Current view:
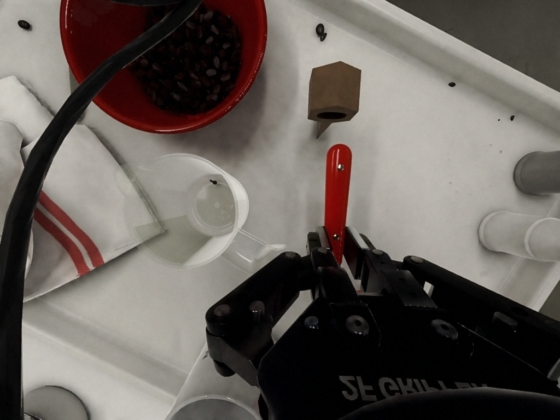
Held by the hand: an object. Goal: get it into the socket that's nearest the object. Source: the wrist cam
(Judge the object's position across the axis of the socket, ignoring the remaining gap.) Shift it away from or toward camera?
Away

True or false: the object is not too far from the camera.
True

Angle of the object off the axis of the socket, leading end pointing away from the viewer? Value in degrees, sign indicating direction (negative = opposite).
-3.6

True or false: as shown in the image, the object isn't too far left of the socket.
True

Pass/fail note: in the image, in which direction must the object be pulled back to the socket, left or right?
Left

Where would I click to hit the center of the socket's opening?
(331, 115)

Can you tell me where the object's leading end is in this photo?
(339, 143)

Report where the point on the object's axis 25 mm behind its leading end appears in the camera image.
(337, 179)

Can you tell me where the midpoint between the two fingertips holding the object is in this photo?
(332, 239)

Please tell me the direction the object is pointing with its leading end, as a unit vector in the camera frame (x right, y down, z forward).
[0.03, -0.99, -0.14]

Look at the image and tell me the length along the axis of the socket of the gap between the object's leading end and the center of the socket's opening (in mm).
21.0

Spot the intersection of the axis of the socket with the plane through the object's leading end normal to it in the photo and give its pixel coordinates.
(329, 145)

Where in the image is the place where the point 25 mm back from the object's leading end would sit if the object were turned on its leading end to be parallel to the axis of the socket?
(337, 179)

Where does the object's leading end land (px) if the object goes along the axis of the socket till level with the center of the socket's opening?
(341, 112)
